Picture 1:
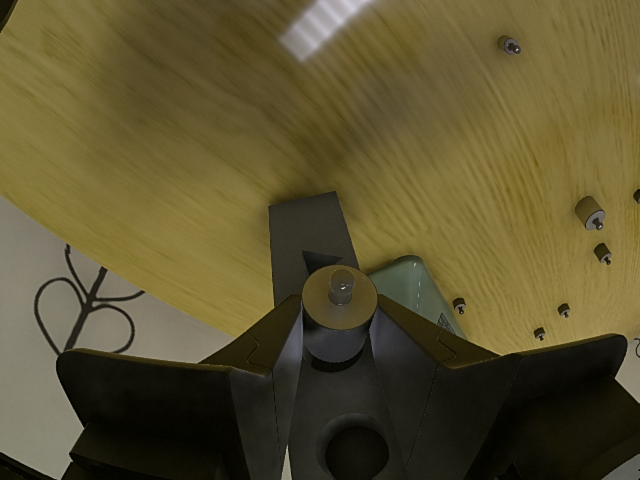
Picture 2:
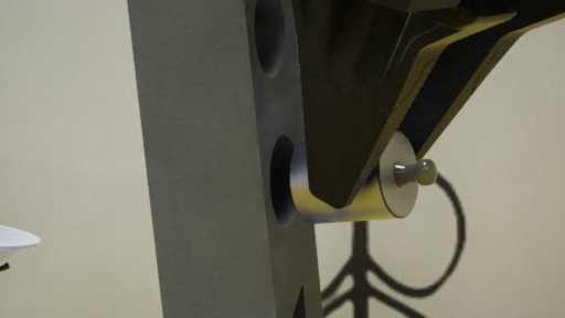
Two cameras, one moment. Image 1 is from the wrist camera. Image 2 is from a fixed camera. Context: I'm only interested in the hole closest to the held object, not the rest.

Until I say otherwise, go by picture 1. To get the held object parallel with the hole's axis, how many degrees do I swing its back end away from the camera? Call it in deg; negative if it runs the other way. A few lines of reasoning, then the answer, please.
Leading end at [333, 333]
30 mm back along its center line: [340, 289]
If it were straight, that would be at [320, 284]
The difference has a component of 9.0 px nearer to the camera
At about 2.76 px/mm, that's 9.0 / 2.76 = 3.3 mm
Its back end leans asin(3.3 / 30) = 6° that way, so its leading end points further from the camera
=> 6
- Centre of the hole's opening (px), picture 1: [332, 342]
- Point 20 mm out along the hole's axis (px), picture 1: [324, 316]
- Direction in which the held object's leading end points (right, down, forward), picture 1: [-0.03, 0.65, 0.76]
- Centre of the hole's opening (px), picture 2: [285, 180]
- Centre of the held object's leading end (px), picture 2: [310, 181]
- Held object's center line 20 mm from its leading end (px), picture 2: [376, 176]
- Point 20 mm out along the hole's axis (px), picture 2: [355, 179]
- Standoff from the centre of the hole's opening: 7.7 mm
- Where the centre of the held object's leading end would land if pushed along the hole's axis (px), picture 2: [283, 181]
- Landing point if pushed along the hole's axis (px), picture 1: [336, 342]
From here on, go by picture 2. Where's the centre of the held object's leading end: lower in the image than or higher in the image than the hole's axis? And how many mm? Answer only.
Lower, 0.2 mm
